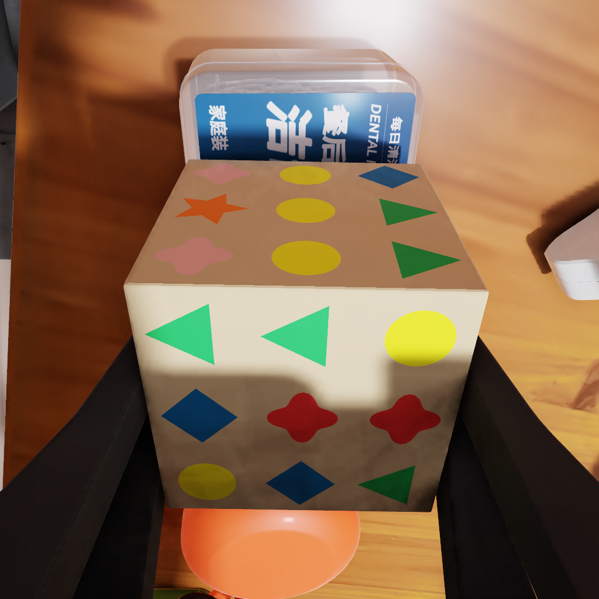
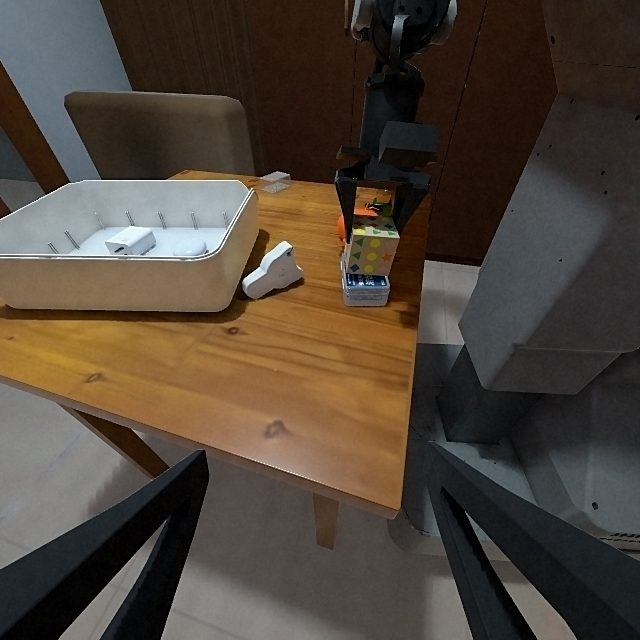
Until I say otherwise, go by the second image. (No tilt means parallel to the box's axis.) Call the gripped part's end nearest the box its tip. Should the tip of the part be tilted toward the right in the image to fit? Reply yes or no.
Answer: yes
